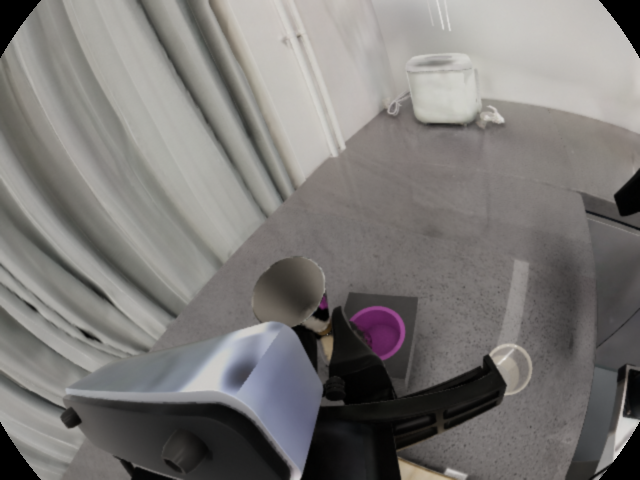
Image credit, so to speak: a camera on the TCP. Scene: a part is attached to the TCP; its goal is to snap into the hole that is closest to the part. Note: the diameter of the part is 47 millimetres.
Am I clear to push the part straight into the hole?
Not yet. Swing the part's tail end 4 degrees right and 6 degrees to the far side, pivoting on its lower end. Shift the part 28.8 mm right and 11.3 mm to the far side. Then guide it straight in.
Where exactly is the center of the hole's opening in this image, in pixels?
(374, 332)
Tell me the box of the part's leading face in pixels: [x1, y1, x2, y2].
[320, 321, 372, 372]
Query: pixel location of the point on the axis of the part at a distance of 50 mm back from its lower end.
(327, 329)
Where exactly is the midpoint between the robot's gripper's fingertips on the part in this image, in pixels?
(323, 321)
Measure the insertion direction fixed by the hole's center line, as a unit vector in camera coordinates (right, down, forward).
[0.31, 0.69, 0.65]
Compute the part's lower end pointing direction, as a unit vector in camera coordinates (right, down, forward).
[0.35, 0.59, 0.73]
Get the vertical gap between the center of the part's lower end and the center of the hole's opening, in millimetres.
25.2 mm
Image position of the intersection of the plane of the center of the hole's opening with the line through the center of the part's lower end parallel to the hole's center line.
(351, 355)
